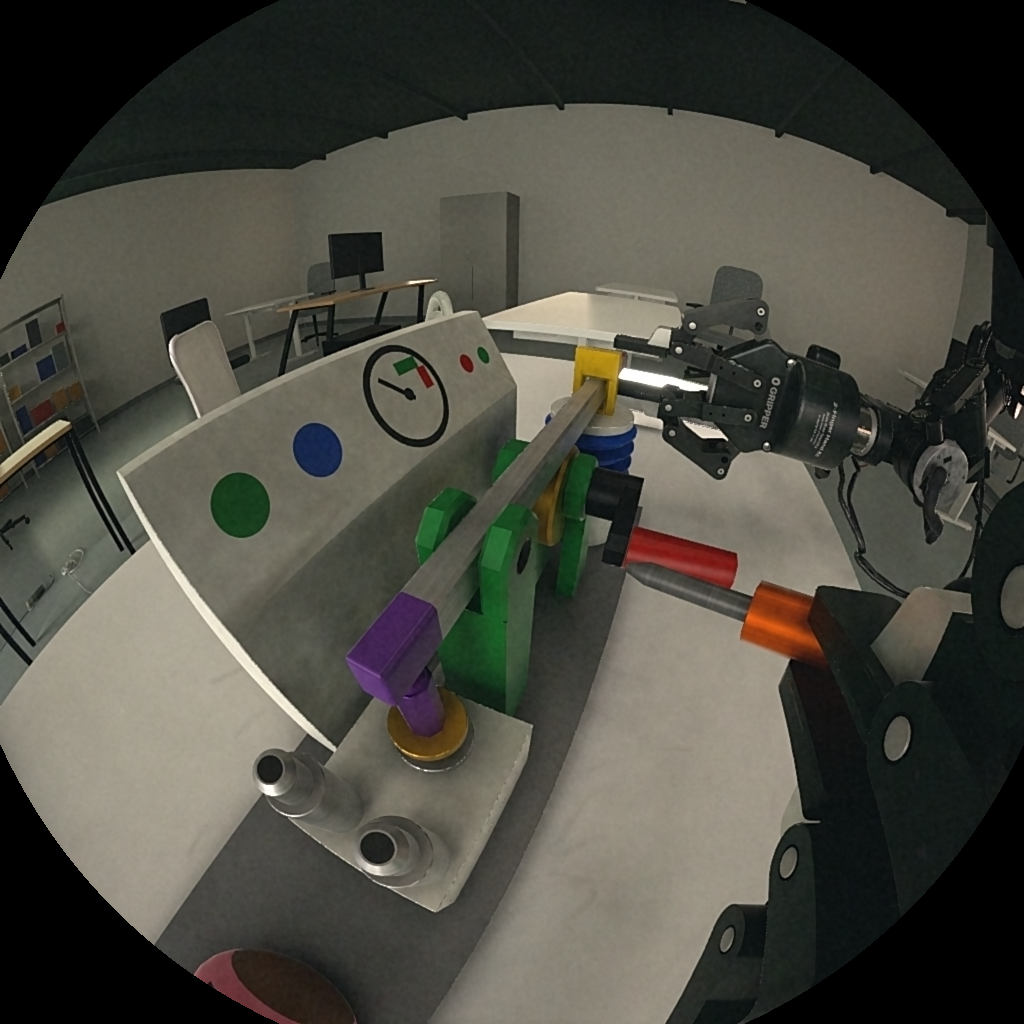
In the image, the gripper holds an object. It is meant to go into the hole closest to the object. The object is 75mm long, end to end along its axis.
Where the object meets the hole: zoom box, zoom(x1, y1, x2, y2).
zoom(460, 400, 750, 690)
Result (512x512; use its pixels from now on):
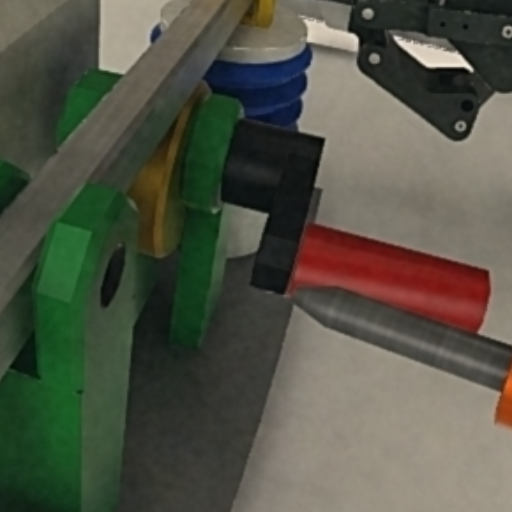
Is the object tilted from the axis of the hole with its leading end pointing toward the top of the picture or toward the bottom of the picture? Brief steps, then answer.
Leading end at [296, 293]
30 mm back along its center line: [492, 363]
If it were straight, that would be at [489, 346]
The difference has a component of 17.0 px toward the bottom of the picture
At about 7.49 px/mm, that's 17.0 / 7.49 = 2.3 mm
Its rear end leans asin(2.3 / 30) = 4° that way, so its leading end points toward the top of the picture
Final answer: Up
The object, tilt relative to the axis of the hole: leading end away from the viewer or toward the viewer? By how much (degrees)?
25° away
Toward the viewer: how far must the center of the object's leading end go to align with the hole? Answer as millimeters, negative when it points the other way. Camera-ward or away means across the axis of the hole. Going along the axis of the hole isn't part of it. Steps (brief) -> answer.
Leading end at [296, 293], hole at [113, 275]
Gap along the axis ≈ 26.5 mm
Pushed straight in, it lands at [124, 244]
Its miss has a component of 1.6 px away from the viewer
Scale that way ≈ 1.68 px/mm
Offset = 1.6 / 1.68 = 1.0 mm
Final answer: 1.0
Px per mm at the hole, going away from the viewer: 1.7
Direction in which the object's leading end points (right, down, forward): [-0.69, -0.23, 0.69]
